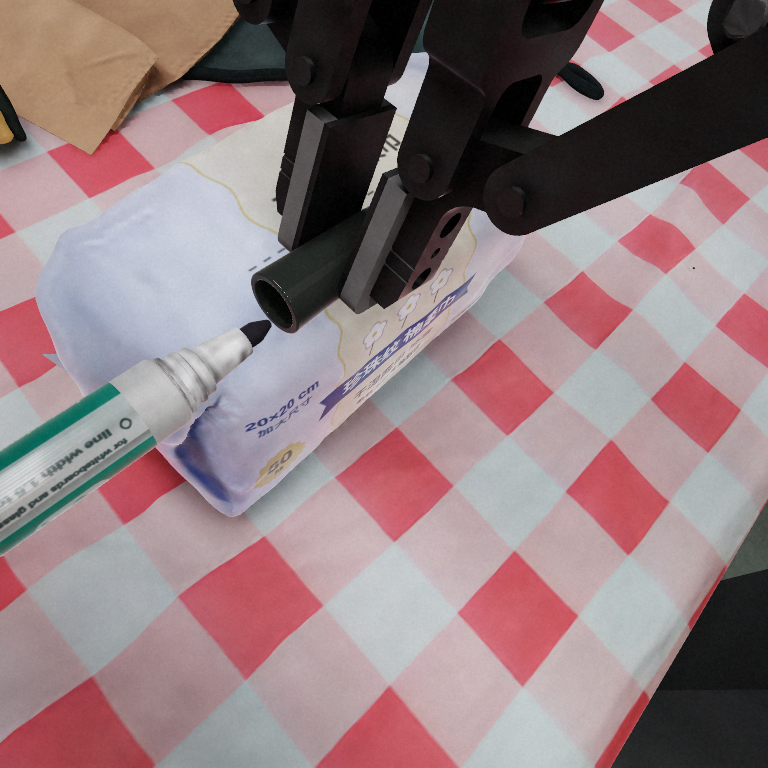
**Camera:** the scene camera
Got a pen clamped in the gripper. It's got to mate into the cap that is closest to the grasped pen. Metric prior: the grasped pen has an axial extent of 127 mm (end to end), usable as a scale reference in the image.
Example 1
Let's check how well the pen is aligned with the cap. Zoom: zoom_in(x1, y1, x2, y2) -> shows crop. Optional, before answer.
zoom_in(180, 240, 360, 420)
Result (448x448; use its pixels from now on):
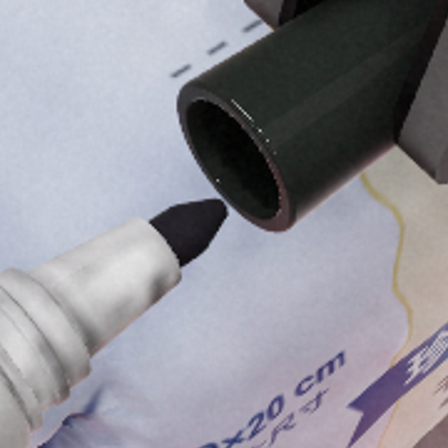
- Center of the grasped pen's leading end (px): [223, 205]
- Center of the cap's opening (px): [233, 160]
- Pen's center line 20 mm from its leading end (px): [41, 327]
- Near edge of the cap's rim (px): [255, 144]
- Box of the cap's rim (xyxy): [187, 100, 279, 218]
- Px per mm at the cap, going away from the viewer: 4.2
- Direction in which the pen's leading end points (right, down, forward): [0.69, -0.57, 0.44]
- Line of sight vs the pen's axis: 69°
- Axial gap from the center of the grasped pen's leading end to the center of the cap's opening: 3.9 mm
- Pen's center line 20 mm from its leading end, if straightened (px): [44, 331]
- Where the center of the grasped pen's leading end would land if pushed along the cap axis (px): [255, 182]
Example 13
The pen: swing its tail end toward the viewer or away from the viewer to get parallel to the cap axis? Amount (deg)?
0°
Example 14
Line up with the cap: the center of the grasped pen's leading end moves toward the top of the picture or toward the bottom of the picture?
Up
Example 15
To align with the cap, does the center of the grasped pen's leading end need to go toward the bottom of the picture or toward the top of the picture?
Up
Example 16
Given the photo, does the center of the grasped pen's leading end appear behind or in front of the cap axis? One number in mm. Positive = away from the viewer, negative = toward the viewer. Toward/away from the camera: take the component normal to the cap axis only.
-1.3
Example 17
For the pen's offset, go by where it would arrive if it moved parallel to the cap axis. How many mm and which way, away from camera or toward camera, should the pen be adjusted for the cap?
1.3 mm away from the camera.
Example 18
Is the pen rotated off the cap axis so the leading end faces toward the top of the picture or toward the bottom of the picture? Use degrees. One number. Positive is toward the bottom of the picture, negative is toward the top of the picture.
1
